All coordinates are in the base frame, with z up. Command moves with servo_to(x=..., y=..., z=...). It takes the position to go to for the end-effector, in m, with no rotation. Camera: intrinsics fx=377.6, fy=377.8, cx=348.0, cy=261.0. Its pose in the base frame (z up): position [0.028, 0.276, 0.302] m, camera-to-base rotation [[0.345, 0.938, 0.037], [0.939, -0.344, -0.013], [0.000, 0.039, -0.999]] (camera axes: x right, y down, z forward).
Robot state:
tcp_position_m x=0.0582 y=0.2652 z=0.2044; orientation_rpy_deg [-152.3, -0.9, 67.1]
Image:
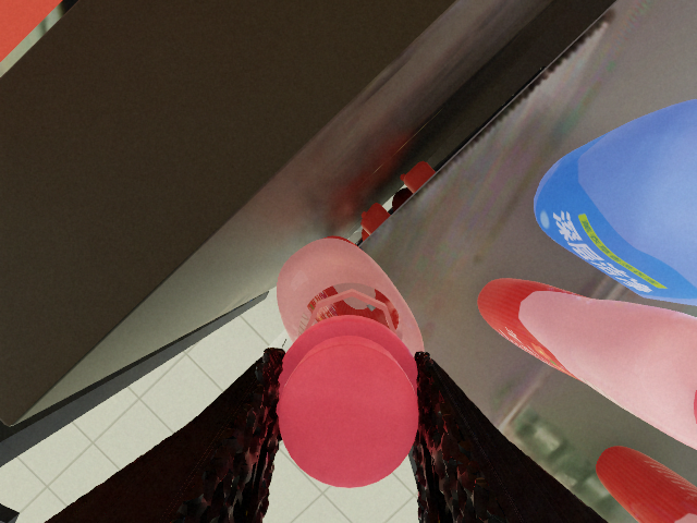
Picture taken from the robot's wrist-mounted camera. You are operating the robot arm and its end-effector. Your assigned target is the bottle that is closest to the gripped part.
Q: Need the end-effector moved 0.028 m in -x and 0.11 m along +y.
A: servo_to(x=0.0302, y=0.3752, z=0.2044)
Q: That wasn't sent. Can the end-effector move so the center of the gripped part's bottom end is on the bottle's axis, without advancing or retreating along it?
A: servo_to(x=0.0514, y=0.2683, z=0.2044)
